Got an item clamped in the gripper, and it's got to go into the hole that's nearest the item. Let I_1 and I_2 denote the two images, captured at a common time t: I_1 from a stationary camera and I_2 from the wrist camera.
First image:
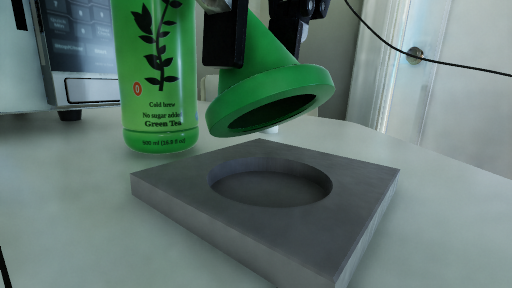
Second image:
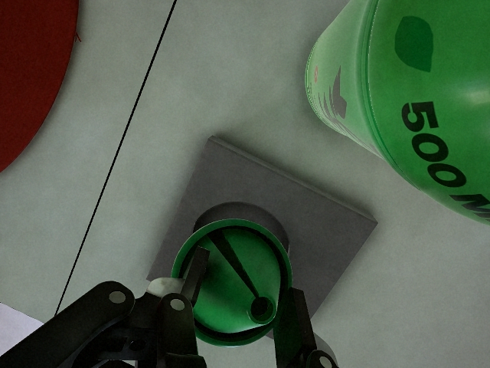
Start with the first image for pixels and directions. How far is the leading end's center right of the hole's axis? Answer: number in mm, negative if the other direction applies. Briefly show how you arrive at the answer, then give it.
Leading end at (272,115), hole at (269,176)
Gap along the axis ≈ 35.2 mm
Pushed straight in, it lands at (268,175)
Its miss has a component of 0.4 px left
Scale that way ≈ 1.73 px/mm
Offset = 0.4 / 1.73 = 0.2 mm
Answer: -0.2
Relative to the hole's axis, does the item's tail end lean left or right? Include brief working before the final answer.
Leading end at (272,115)
30 mm back along its center line: (254,66)
If it were straight, that would be at (275,57)
The difference has a component of 21.0 px left
At about 1.86 px/mm, that's 21.0 / 1.86 = 11.3 mm
Its tail end leans asin(11.3 / 30) = 22° that way, so its leading end points right
Answer: Left
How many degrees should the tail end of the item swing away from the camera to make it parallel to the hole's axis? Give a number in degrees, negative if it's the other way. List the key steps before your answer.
If it were straight, the item would be seen about 82° from end-on
It's seen about 103° from end-on
Its tail end leans 103 - 82 = 21° away from the camera, so its leading end points toward the camera
Answer: -21
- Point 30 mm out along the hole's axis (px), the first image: (272,125)
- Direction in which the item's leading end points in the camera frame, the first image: [0.31, 0.94, -0.14]
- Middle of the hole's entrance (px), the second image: (238,249)
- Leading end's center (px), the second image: (231,278)
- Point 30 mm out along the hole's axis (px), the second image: (232,274)
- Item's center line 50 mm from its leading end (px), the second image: (250,297)
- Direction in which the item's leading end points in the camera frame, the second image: [-0.21, 0.14, 0.97]
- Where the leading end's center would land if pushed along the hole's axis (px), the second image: (238,248)
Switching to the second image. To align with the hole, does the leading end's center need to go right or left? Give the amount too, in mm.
Left, 0.3 mm
